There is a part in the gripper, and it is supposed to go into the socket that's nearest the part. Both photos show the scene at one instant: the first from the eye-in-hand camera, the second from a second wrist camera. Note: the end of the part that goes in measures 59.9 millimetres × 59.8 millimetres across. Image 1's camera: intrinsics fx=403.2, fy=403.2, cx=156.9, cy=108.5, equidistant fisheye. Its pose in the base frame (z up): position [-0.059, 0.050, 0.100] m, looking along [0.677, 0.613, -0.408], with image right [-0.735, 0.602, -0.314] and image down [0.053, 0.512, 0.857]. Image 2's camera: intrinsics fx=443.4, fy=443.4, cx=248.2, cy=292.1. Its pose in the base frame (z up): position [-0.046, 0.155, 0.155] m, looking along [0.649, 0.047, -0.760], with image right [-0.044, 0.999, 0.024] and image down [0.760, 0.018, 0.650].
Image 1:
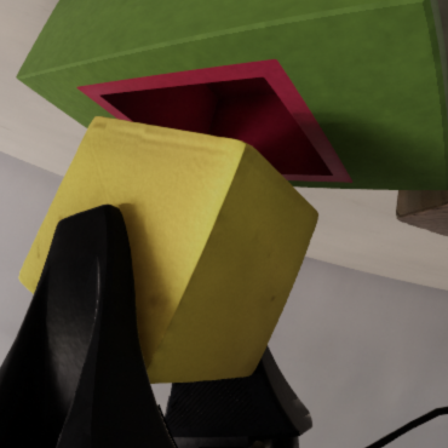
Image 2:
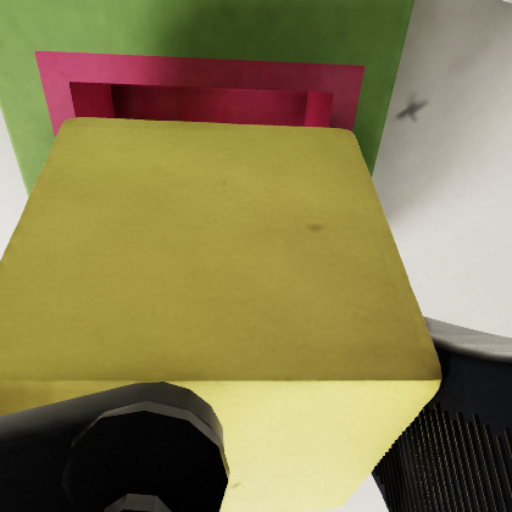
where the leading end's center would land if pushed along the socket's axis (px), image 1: (219, 140)
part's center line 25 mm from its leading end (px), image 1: (181, 237)
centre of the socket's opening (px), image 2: (205, 205)
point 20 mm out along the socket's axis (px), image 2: (200, 247)
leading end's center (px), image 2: (211, 231)
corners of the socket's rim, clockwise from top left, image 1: (99, 95), (263, 75), (333, 175), (196, 170)
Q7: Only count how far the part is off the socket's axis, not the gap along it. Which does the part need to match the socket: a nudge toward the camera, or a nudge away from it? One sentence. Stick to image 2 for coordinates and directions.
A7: It needs a nudge toward the camera.
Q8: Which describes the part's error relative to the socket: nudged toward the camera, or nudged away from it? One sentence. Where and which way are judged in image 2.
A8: It's nudged away from the camera.
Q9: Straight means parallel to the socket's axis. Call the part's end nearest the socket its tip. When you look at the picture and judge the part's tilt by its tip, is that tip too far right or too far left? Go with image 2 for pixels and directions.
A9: The tip is too far left.
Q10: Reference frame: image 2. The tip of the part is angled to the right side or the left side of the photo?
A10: It is angled to the left side.
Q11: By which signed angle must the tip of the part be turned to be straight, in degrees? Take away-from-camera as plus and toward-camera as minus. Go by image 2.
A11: +8°
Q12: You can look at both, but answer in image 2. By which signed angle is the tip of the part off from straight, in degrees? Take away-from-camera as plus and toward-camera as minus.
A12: -8°
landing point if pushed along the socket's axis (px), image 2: (212, 211)
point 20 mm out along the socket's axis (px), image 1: (204, 193)
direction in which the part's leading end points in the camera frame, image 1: [0.40, -0.87, 0.28]
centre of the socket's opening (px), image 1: (220, 137)
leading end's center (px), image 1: (211, 167)
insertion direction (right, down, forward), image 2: [-0.02, -0.65, 0.76]
